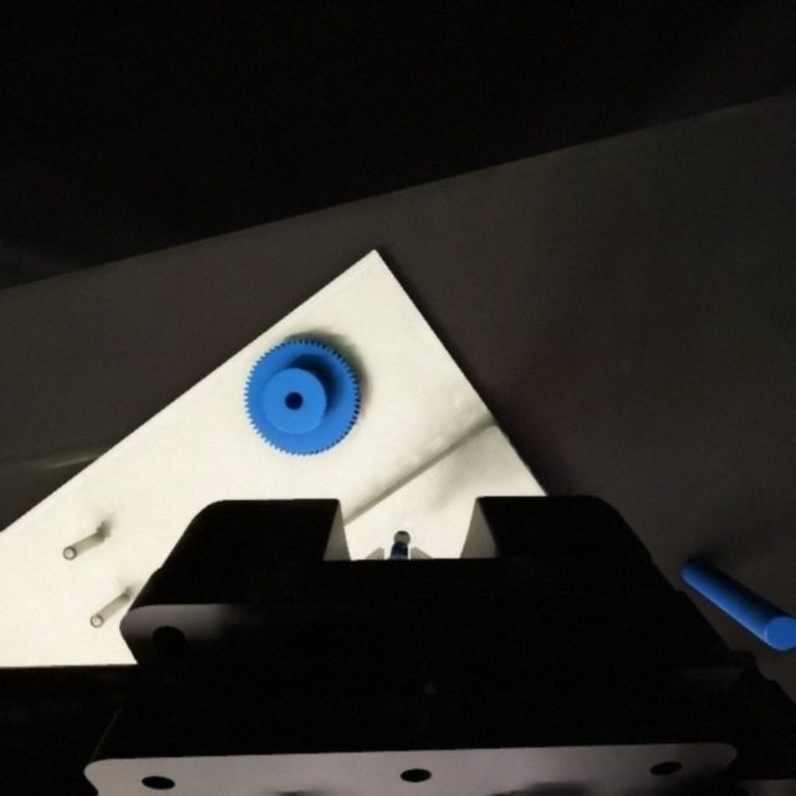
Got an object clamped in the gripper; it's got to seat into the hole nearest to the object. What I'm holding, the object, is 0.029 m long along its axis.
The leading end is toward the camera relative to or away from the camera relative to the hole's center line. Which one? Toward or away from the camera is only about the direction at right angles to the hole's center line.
Toward

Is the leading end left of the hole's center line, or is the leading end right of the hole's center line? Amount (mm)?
0.7 mm left

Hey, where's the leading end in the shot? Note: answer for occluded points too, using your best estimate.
(399, 549)

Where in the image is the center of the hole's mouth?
(402, 538)

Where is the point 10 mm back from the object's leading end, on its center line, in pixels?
(398, 558)

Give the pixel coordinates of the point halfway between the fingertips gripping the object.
(395, 555)

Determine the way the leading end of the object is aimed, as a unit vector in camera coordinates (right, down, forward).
[0.04, 0.02, 1.00]

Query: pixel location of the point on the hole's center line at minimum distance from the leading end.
(400, 557)

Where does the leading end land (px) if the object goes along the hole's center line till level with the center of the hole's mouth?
(401, 531)
